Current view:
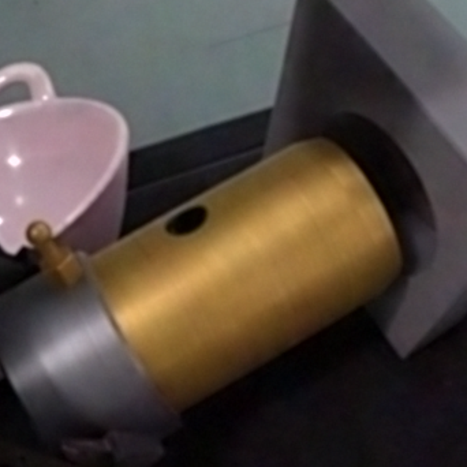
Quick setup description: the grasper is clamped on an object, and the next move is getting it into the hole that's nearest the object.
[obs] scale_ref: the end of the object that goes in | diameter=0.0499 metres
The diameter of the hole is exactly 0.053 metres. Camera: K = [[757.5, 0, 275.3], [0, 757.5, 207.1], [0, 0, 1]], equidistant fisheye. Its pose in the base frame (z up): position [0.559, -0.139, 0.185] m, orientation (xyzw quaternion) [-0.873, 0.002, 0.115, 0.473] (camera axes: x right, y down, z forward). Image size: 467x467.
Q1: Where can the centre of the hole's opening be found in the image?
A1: [375, 196]
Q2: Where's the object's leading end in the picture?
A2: [356, 207]
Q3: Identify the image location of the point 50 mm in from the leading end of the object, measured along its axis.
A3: [207, 293]
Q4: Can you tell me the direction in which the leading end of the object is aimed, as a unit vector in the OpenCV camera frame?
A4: [0.86, -0.48, 0.18]
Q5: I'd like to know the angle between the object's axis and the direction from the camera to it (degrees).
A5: 74°
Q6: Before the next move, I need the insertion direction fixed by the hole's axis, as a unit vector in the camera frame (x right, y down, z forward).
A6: [0.82, -0.43, 0.36]
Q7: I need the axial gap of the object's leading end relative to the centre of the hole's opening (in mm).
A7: 5.0 mm
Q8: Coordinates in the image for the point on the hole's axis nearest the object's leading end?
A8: [361, 203]
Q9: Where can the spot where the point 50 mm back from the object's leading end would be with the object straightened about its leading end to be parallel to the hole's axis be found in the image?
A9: [210, 287]
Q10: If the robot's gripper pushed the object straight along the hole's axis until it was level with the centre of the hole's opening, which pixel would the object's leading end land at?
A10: [369, 200]
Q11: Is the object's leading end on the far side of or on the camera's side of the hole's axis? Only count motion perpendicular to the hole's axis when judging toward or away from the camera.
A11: far side
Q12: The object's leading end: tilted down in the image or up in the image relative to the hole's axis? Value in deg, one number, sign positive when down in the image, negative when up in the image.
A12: -1
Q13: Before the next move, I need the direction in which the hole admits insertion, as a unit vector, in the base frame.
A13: [0.78, 0.63, 0.00]
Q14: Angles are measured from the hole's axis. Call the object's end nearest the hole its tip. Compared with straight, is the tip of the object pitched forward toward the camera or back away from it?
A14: The tip is pitched forward toward the camera.
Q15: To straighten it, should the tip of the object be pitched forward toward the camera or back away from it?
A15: The tip should be pitched back away from the camera.
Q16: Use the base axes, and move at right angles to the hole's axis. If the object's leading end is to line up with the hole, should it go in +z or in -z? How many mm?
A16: +z, 2.8 mm
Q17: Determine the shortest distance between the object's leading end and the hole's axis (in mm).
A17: 4.3 mm
